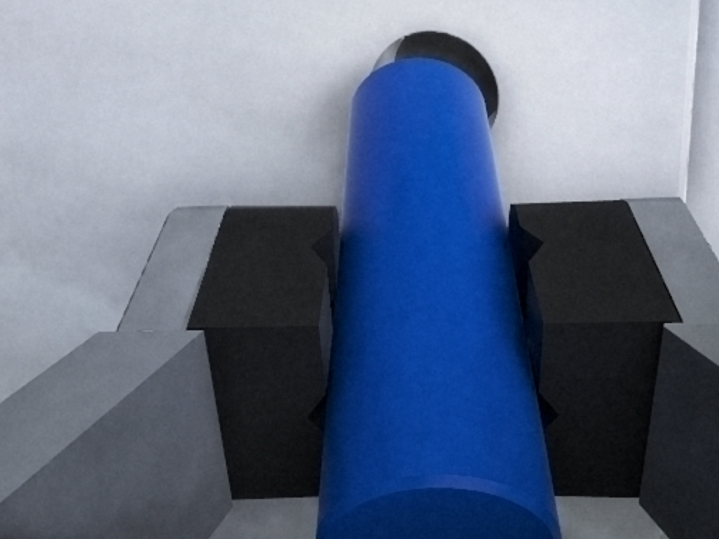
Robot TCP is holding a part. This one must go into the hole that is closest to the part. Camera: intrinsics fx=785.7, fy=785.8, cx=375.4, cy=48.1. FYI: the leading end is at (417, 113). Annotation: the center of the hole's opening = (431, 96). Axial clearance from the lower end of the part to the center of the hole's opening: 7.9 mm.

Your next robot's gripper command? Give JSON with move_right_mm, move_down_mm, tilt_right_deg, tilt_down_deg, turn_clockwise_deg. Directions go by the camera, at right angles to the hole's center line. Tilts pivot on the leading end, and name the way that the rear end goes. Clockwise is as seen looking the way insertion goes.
{"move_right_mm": 0.1, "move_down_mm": 0.0, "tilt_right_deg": -13, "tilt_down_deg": -20, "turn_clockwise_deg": 0}
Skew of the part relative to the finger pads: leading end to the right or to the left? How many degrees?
0 deg
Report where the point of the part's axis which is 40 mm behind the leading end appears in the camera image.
(432, 425)
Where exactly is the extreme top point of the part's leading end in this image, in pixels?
(418, 55)
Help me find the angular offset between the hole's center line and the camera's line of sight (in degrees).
18 deg
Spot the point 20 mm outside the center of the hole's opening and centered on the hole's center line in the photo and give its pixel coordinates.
(394, 143)
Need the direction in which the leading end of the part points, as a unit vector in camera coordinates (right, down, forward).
[0.02, -0.51, 0.86]
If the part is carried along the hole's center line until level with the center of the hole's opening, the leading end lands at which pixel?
(430, 97)
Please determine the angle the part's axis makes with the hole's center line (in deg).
24 deg
